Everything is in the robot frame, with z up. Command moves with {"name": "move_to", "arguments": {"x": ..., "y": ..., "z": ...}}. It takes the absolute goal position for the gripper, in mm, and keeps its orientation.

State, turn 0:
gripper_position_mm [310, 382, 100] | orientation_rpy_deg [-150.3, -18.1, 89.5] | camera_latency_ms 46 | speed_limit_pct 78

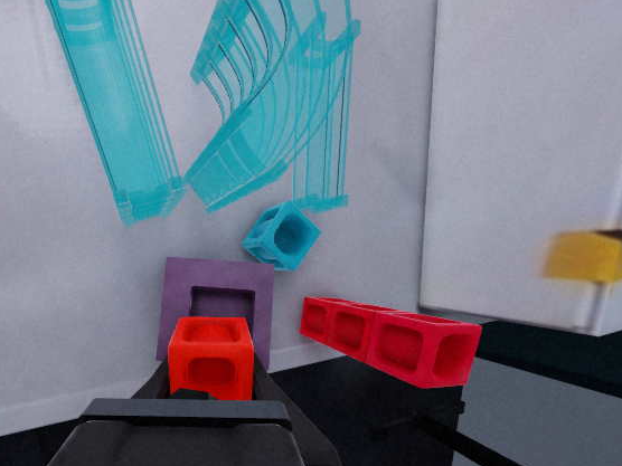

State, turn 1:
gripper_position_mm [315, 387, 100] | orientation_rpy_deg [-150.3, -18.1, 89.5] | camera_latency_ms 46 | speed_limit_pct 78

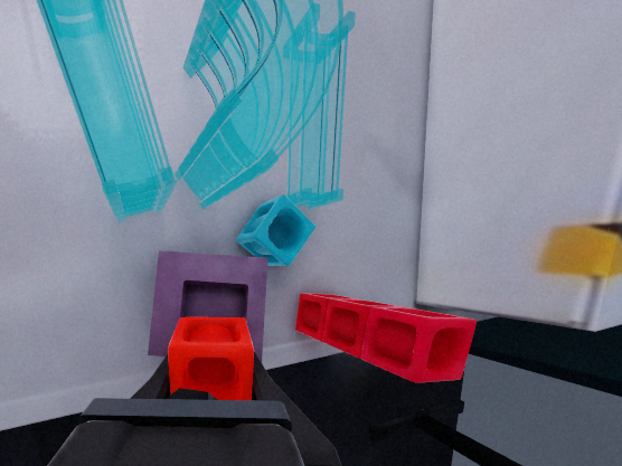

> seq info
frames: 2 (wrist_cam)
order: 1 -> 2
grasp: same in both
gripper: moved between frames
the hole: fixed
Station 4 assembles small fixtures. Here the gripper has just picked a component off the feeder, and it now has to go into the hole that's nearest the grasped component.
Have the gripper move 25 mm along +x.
{"name": "move_to", "arguments": {"x": 340, "y": 387, "z": 100}}

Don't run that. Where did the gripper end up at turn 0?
[310, 382, 100]

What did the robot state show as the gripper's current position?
[315, 387, 100]
